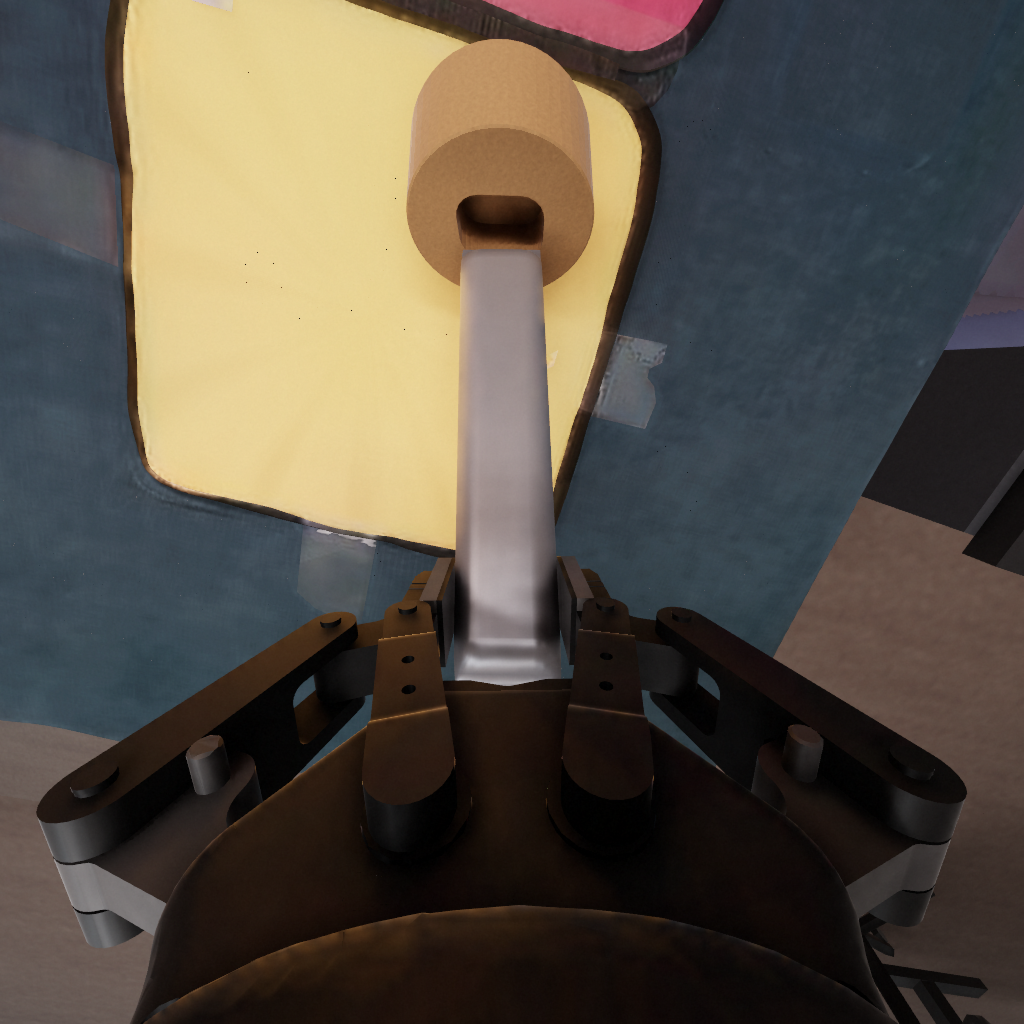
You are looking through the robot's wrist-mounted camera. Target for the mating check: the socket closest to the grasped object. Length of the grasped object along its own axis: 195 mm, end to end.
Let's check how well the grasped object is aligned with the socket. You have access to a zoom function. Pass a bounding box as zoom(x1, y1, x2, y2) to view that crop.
zoom(240, 120, 640, 520)
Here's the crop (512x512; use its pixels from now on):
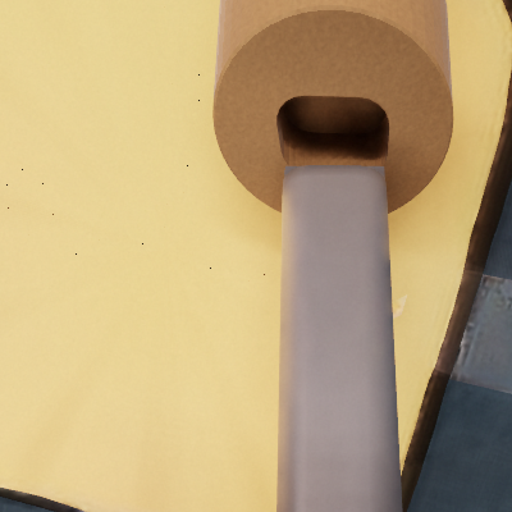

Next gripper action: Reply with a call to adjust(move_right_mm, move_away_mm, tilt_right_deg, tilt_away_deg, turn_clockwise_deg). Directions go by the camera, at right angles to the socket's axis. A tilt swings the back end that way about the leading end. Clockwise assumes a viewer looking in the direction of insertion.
adjust(-0.3, -10.2, -1, 3, 0)
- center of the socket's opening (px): x=333, y=140
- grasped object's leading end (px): x=334, y=165
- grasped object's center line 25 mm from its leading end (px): x=335, y=222
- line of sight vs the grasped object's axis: 42°
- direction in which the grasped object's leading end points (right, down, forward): [-0.02, -0.96, 0.26]
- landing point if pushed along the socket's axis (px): x=334, y=164
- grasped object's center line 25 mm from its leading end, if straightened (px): x=334, y=224
